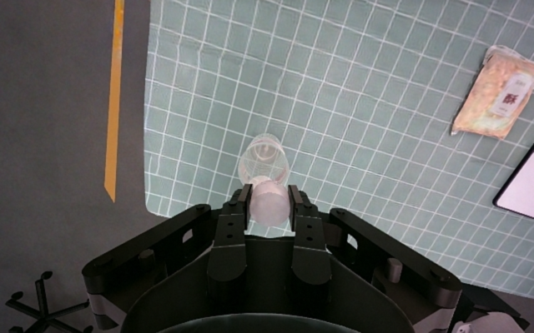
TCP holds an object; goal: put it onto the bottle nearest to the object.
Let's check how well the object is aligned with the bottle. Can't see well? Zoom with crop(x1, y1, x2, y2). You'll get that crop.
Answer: crop(220, 150, 320, 250)
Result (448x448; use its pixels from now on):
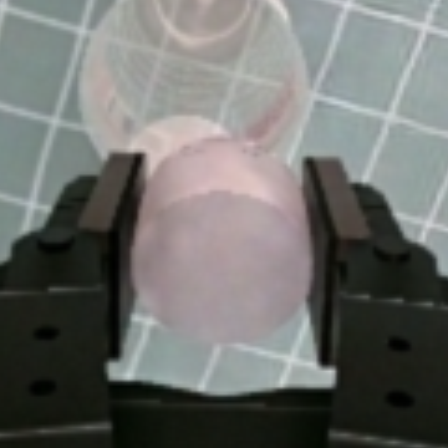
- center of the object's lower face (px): (223, 209)
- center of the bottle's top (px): (184, 173)
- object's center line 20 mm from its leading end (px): (221, 269)
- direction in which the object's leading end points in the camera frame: [0.03, -0.34, 0.94]
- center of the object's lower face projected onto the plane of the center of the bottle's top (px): (222, 173)
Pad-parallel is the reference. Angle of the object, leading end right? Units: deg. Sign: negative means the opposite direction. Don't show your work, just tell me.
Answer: 0
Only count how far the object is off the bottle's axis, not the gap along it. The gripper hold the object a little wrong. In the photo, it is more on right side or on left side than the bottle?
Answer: Right side
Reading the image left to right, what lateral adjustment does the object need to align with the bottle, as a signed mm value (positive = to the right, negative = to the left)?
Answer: -8 mm
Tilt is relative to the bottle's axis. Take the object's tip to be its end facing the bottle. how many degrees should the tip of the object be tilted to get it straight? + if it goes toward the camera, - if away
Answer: -4°
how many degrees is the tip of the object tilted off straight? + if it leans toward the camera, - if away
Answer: +4°
